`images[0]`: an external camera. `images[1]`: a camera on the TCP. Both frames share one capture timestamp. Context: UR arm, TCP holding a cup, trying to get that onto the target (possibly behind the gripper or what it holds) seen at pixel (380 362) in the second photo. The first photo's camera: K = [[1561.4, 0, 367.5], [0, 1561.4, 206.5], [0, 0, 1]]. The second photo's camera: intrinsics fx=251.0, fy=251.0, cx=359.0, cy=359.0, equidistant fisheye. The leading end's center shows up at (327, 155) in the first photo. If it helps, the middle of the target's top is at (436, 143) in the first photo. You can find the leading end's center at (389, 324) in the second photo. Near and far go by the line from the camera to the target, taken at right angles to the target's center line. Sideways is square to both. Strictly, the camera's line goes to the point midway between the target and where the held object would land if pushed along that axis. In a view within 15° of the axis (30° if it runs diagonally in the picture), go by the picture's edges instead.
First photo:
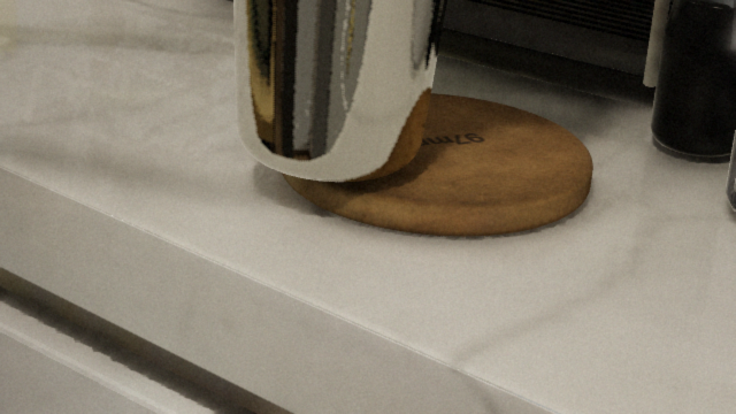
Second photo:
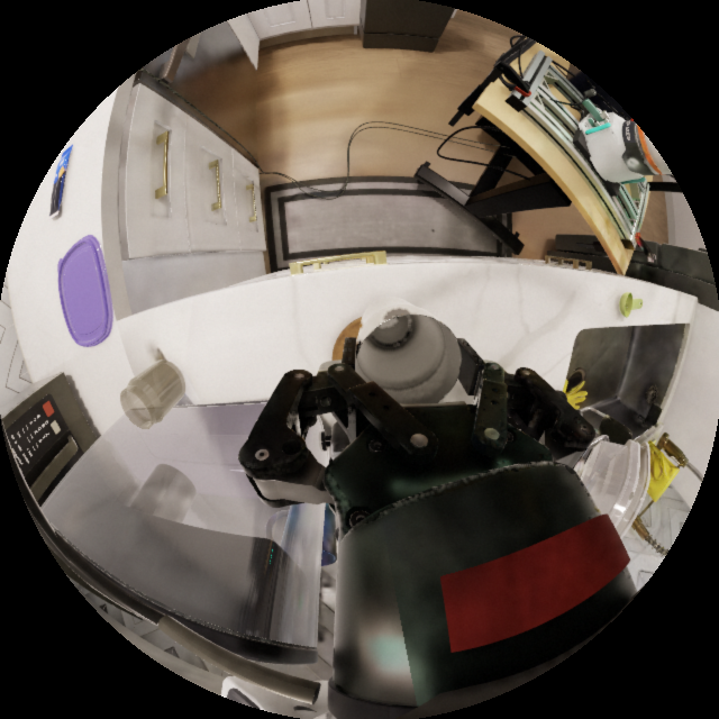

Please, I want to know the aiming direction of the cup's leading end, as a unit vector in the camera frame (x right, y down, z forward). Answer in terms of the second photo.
[-0.02, -0.40, 0.91]
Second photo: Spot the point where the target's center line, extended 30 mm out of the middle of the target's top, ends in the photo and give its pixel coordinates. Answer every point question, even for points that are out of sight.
(383, 375)
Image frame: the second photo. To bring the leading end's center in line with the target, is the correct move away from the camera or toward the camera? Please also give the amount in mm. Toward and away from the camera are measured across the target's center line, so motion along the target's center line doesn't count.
Away, 36.1 mm
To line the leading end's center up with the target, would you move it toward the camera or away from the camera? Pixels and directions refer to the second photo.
Away
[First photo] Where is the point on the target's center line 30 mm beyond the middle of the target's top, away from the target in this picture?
(444, 53)
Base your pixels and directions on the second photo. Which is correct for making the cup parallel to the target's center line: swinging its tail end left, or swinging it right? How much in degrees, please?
Right, 0.9°
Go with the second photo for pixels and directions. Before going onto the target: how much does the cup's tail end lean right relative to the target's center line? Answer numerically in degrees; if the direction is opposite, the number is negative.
-0.9
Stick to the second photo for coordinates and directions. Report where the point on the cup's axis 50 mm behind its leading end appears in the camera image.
(397, 341)
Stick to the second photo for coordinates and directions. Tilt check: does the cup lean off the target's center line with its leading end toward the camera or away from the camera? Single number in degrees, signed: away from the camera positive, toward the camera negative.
-0.4
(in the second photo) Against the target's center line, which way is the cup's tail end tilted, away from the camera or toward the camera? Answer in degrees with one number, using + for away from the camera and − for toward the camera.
0.4
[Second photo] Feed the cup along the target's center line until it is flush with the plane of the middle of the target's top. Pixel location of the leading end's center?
(388, 323)
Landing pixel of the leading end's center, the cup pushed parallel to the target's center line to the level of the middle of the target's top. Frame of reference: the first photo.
(327, 165)
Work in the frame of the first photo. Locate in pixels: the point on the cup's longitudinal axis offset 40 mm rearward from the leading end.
(337, 28)
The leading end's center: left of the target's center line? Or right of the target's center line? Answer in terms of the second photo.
Right
